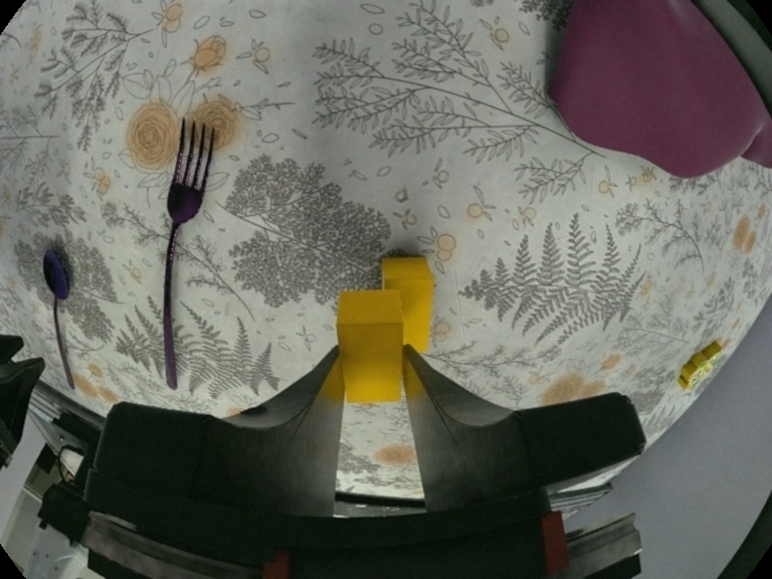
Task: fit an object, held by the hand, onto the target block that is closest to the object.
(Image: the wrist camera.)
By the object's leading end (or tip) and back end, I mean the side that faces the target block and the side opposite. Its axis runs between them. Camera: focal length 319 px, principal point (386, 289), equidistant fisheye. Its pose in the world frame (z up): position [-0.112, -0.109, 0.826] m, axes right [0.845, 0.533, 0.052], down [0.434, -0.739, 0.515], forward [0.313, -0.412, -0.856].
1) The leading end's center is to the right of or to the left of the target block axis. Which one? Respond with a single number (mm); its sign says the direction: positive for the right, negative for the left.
-19.5

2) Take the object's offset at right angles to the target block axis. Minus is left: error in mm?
-19.5 mm

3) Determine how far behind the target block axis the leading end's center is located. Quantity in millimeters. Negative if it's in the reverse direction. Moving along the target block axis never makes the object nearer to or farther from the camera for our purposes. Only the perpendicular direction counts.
-4.5

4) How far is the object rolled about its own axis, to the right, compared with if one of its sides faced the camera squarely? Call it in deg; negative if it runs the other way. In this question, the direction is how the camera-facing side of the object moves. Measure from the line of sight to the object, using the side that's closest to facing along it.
-1

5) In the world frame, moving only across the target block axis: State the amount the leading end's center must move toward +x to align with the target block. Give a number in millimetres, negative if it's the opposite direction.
18.2

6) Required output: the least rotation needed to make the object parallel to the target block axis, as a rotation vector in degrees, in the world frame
[-1, -1, 0]

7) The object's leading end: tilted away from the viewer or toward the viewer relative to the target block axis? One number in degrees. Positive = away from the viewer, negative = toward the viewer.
-1

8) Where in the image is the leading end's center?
(371, 332)

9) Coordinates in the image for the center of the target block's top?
(408, 319)

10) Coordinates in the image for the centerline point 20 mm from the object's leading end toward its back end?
(371, 361)

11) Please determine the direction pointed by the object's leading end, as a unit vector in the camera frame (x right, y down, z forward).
[-0.05, -0.53, 0.84]

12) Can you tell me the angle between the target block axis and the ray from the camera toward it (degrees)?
37 degrees

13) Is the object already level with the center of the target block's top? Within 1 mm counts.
no

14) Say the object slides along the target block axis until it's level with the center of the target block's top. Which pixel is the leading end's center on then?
(370, 316)
